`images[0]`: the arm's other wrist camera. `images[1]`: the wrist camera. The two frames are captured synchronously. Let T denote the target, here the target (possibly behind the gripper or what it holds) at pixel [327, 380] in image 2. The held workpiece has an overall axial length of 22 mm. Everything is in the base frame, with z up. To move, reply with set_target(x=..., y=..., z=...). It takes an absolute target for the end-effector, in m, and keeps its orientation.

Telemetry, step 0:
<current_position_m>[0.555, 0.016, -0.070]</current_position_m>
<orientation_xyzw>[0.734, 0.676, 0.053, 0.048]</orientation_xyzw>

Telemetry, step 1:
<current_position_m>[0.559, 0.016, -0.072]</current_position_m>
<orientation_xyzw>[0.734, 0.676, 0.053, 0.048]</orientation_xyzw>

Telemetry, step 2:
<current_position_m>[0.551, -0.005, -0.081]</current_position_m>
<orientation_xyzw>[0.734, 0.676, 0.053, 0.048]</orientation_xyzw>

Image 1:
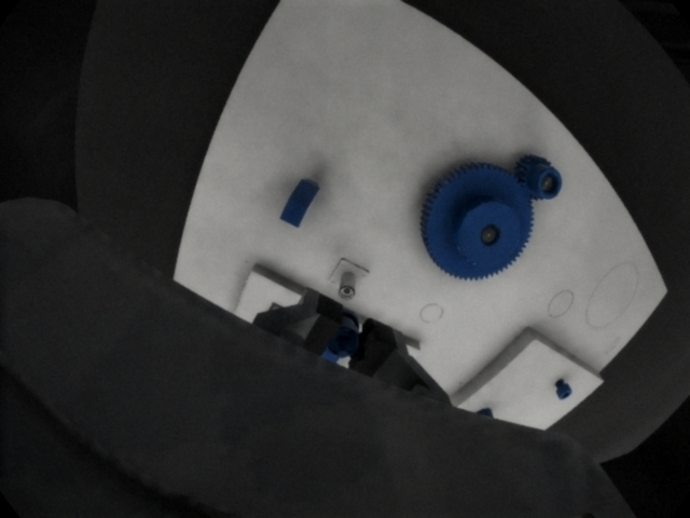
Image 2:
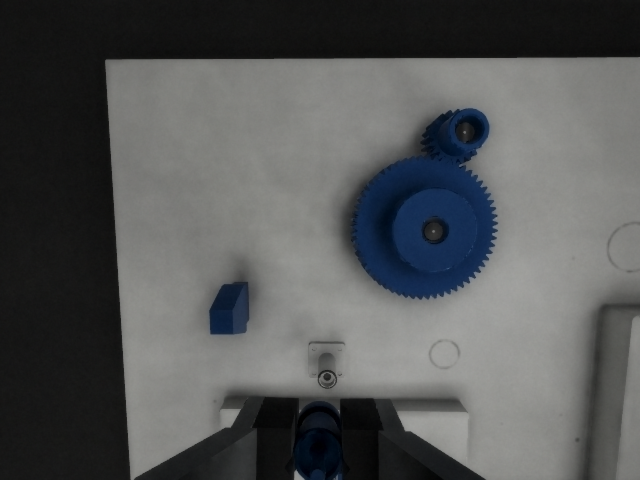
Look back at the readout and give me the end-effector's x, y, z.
[0.551, -0.005, -0.081]

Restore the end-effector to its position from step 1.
set_target(x=0.559, y=0.016, z=-0.072)

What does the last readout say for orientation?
[0.734, 0.676, 0.053, 0.048]
